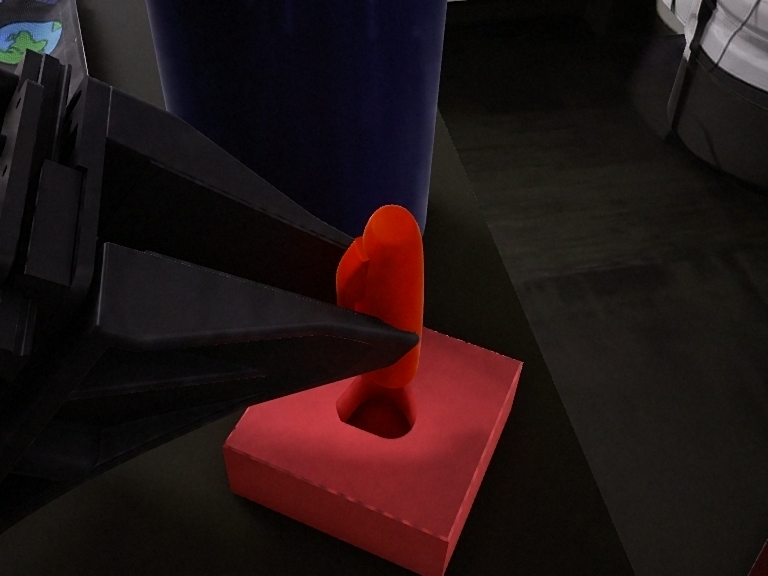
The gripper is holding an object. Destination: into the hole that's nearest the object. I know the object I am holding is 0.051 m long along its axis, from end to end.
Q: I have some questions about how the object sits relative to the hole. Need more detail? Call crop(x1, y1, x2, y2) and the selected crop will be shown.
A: crop(200, 180, 540, 520)
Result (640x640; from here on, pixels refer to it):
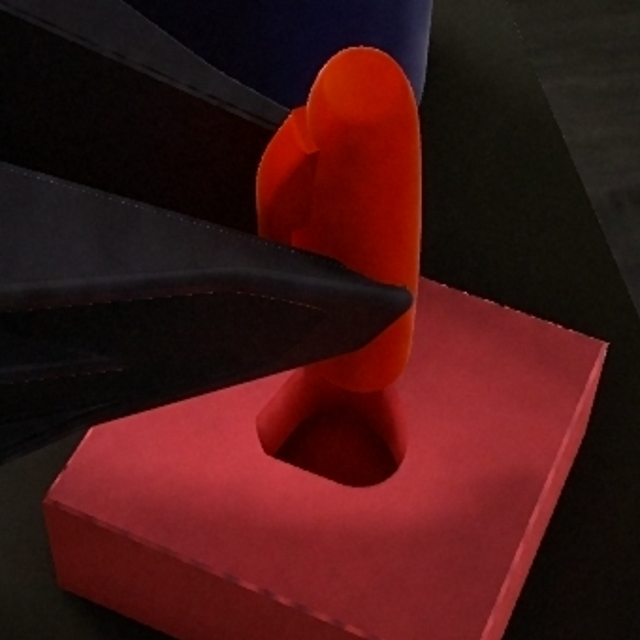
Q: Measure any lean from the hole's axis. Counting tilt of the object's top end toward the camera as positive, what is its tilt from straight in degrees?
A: 4°
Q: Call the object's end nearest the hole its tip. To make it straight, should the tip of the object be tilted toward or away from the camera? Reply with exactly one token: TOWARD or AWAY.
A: TOWARD
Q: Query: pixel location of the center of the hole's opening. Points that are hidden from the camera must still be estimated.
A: (339, 418)
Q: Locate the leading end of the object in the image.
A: (343, 327)
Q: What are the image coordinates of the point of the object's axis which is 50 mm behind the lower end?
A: (357, 86)
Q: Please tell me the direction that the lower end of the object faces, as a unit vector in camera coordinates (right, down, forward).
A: [-0.03, 0.62, 0.78]
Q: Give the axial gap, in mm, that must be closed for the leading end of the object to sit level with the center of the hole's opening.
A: 22.5 mm
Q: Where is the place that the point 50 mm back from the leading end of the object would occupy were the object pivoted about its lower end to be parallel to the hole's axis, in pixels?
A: (357, 64)
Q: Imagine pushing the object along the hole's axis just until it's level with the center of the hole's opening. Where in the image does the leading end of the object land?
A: (338, 419)
